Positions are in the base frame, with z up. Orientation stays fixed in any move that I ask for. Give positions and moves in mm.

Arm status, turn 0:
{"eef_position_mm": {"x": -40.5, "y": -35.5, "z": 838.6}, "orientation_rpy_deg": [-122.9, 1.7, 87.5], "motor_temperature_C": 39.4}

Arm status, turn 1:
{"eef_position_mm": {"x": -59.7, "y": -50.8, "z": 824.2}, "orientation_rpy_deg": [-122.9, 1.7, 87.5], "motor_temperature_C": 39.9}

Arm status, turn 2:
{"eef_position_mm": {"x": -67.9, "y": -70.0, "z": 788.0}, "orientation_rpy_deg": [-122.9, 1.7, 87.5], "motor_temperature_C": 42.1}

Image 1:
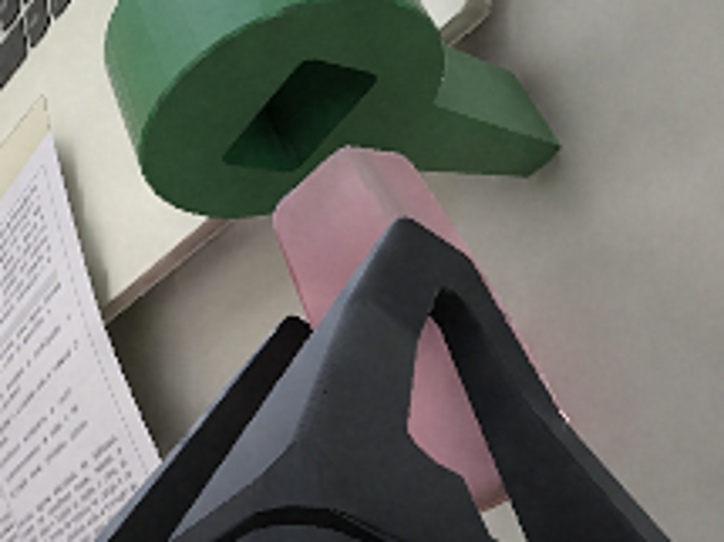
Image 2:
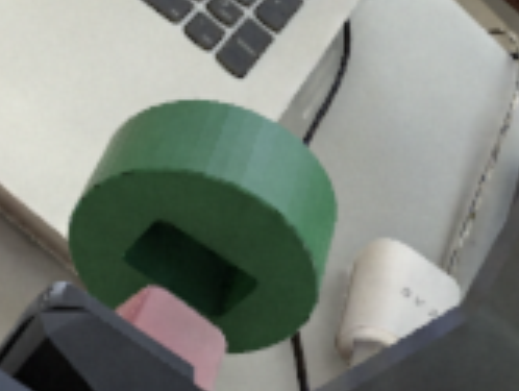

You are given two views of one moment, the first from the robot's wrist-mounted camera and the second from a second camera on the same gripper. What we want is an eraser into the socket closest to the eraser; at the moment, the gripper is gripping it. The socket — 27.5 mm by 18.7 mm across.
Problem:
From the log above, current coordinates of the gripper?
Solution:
{"x": -67.9, "y": -70.0, "z": 788.0}
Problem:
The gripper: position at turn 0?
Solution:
{"x": -40.5, "y": -35.5, "z": 838.6}
